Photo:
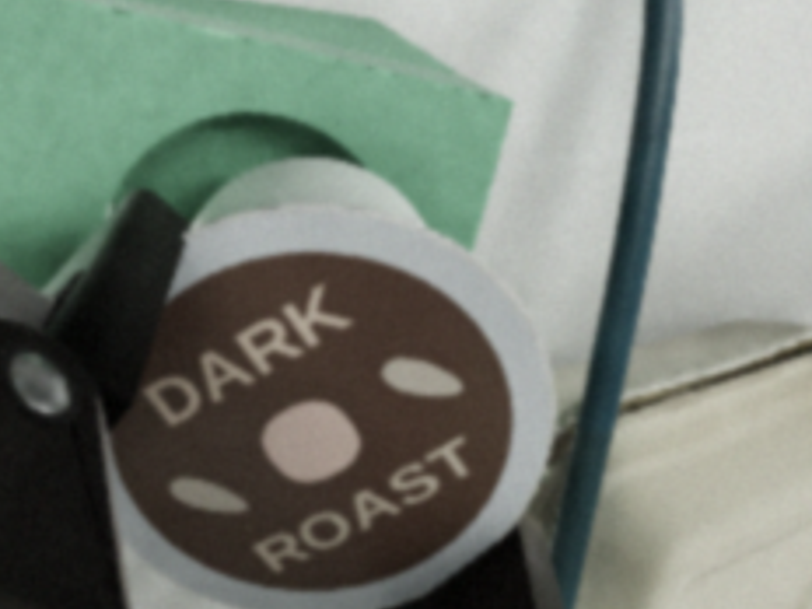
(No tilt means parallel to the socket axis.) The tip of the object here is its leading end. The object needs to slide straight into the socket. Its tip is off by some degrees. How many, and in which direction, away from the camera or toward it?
3 degrees, toward the camera.
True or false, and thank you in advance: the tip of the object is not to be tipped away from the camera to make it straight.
False
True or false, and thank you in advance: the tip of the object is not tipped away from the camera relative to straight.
True
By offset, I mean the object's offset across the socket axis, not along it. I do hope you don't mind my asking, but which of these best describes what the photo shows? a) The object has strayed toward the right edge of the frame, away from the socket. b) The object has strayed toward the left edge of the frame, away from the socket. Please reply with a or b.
a
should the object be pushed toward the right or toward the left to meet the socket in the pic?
toward the left
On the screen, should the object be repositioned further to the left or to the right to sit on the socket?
It should be repositioned further to the left.
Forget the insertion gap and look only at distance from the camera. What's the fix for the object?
Move it toward the camera.
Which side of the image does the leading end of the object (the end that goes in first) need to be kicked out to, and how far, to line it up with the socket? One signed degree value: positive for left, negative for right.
6°
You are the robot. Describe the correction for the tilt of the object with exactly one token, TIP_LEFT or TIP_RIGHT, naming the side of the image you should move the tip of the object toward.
TIP_LEFT
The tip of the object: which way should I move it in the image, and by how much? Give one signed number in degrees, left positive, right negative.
6°
